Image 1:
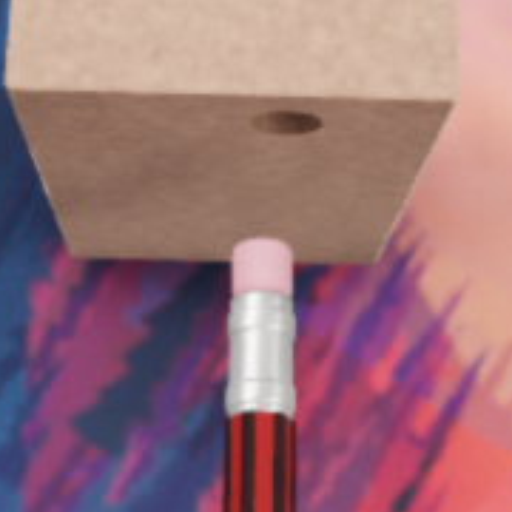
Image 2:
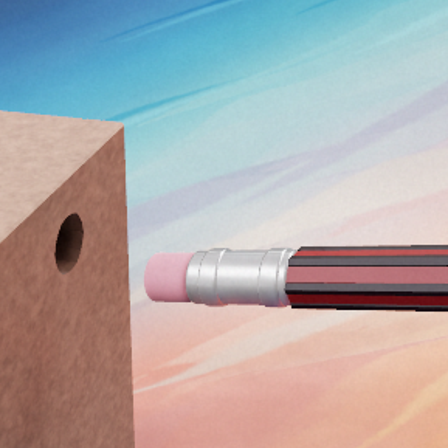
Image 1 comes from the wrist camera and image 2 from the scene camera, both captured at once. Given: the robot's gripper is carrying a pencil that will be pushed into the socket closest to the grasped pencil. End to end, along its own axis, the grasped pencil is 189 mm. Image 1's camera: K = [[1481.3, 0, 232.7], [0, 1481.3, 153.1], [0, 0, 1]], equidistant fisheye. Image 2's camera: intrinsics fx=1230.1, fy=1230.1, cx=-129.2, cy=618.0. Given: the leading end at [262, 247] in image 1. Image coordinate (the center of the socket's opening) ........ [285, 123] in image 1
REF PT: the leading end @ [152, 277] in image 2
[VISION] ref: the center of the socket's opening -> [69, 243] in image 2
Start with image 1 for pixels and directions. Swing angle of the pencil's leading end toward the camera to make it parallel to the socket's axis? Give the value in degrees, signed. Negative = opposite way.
9

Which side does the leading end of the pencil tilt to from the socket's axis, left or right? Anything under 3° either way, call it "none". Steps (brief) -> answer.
Leading end at [262, 247]
30 mm back along its center line: [259, 486]
If it were straight, that would be at [258, 492]
The difference has a component of 1.9 px right
At about 8.56 px/mm, that's 1.9 / 8.56 = 0.2 mm
Its tail end leans asin(0.2 / 30) = 0° that way
=> none

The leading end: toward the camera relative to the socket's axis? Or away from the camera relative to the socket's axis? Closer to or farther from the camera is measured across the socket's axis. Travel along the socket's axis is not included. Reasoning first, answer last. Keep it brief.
Image 1: leading end at [262, 247], socket at [285, 123]
Image 2: leading end at [152, 277], socket at [69, 243]
Let g be the gap along the axis, d the offset away from image 1's camera, and s the offset to the right in image 1
s ≈ -2.6 mm
In image 1 it looks 15.2 mm out along the axis: 0.95 g + 0.31 d = 15.2
In image 2 it looks 2.9 mm across the axis (down is positive): 0.83 d - 0.56 s = 2.9
Solving: g = 15.4 mm, d = 1.7 mm
=> Away

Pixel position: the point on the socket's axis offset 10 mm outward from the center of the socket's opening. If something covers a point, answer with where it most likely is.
[284, 201]

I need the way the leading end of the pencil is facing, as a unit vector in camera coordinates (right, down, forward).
[0.02, -0.90, 0.44]

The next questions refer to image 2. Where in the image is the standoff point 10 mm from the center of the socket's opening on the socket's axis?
[127, 252]

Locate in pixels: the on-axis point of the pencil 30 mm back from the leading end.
[353, 278]

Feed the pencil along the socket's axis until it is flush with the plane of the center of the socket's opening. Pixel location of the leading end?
[62, 262]

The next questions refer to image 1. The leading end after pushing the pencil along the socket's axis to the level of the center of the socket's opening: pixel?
[264, 127]

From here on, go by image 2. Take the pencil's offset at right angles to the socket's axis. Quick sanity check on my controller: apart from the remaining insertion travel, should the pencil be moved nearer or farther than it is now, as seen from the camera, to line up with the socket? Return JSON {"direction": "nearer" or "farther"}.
{"direction": "farther"}
